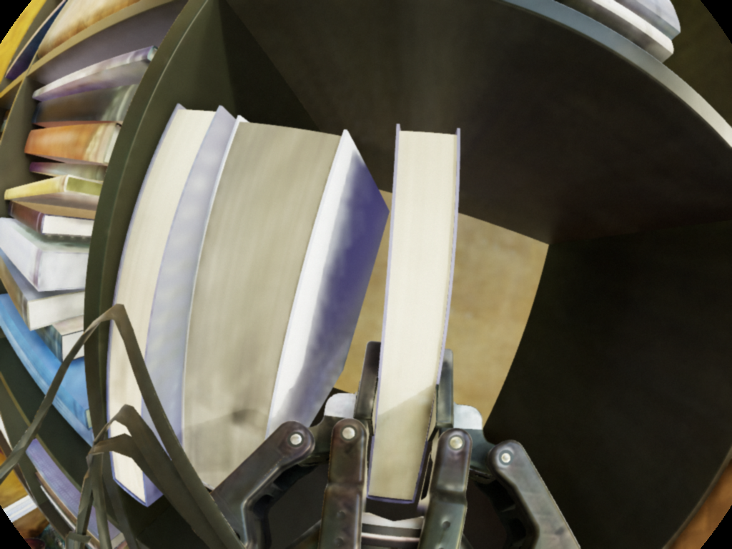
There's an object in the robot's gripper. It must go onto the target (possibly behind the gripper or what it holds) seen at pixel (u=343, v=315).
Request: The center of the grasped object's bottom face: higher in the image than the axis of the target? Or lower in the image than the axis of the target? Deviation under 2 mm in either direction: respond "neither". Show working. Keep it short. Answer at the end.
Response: Leading end at (399, 292), target at (343, 315)
Gap along the axis ≈ 36.3 mm
Pushed straight on, it lands at (354, 278)
Its miss has a component of 38.9 px up in the image
Scale that way ≈ 1.3 px/mm
Offset = 38.9 / 1.3 = 29.9 mm
Final answer: Higher
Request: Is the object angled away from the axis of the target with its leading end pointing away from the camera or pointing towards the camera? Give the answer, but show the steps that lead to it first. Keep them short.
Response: If it were straight, the object would be seen about 90° from end-on
It's seen about 87° from end-on
Its tail end leans 90 - 87 = 3° towards the camera, so its leading end points away from the camera
Final answer: Away
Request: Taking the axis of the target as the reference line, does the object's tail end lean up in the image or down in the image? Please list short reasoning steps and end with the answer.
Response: Leading end at (399, 292)
20 mm back along its center line: (426, 295)
If it were straight, that would be at (424, 300)
The difference has a component of 5.3 px up in the image
At about 1.32 px/mm, that's 5.3 / 1.32 = 4.0 mm
Its tail end leans asin(4.0 / 20) = 12° that way, so its leading end points down in the image
Final answer: Up
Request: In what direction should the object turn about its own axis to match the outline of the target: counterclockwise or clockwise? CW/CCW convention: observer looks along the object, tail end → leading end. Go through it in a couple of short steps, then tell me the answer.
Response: Across its leading end, its midline runs from (390, 391) to (407, 180)
Matched to the target, that would run from (389, 393) to (407, 181)
So it's rolled about 3° counterclockwise
Final answer: Clockwise
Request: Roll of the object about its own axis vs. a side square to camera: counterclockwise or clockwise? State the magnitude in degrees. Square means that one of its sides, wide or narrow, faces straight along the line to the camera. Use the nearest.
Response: 10° counterclockwise
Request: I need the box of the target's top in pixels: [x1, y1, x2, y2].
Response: [256, 126, 389, 513]
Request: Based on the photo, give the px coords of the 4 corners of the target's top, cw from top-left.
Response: (346, 126), (389, 211), (343, 370), (256, 513)
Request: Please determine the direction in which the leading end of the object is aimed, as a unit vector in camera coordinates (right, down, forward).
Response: [-0.98, -0.09, 0.16]
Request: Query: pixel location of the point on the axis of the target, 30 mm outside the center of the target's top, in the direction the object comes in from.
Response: (380, 327)
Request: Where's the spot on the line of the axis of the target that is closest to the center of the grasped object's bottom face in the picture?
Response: (388, 330)
